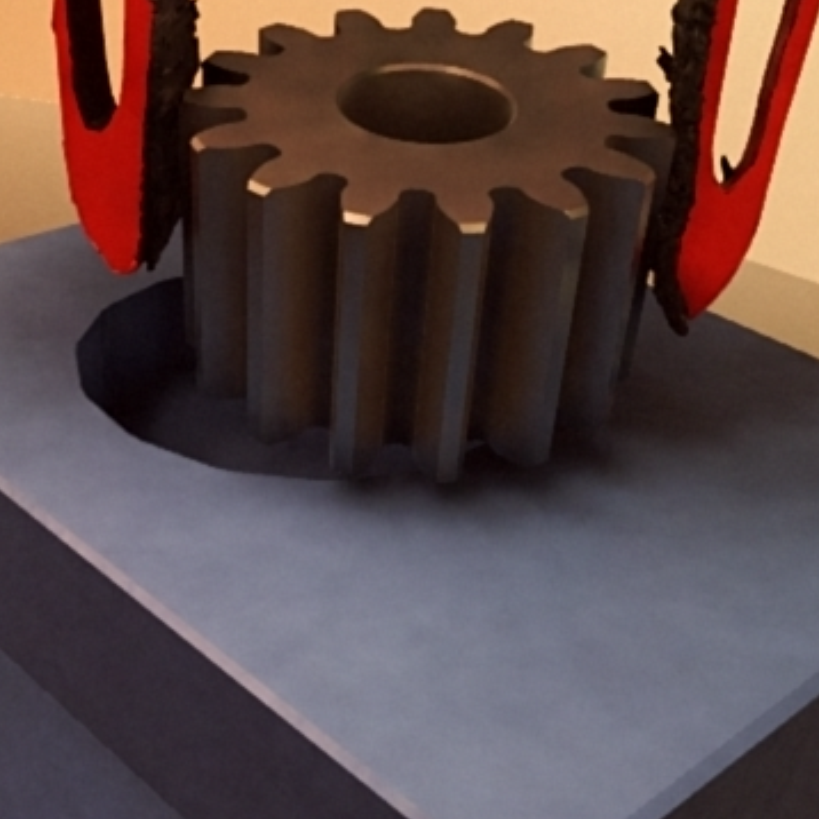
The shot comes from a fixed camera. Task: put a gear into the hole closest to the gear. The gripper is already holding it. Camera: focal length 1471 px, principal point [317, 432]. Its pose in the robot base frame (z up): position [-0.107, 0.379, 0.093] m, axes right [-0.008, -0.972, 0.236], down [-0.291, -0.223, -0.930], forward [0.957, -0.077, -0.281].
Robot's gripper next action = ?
Swing the gear's rear end 7.5° away from the viewer, pivoting on its leading end. Shift the gear 10.2 mm to the left and 2.4 mm away from the viewer. Then push it straight in.
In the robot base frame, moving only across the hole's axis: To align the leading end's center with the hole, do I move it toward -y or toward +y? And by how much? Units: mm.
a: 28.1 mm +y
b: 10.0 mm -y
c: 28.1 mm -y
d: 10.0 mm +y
d
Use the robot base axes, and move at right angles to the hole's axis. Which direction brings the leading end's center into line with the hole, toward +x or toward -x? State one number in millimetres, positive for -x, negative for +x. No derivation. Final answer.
-2.9
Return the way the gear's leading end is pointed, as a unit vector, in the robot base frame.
[0.36, -0.19, -0.91]
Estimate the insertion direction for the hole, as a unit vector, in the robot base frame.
[0.24, -0.17, -0.96]
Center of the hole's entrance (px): [301, 358]
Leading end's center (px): [406, 344]
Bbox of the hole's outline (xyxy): [76, 266, 523, 480]
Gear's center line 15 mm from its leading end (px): [417, 207]
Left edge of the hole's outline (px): [78, 339]
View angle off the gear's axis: 55.5°
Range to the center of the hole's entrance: 14.6 cm
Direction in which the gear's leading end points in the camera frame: [-0.03, 0.79, 0.62]
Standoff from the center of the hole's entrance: 3.9 mm
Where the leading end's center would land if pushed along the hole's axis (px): [402, 379]
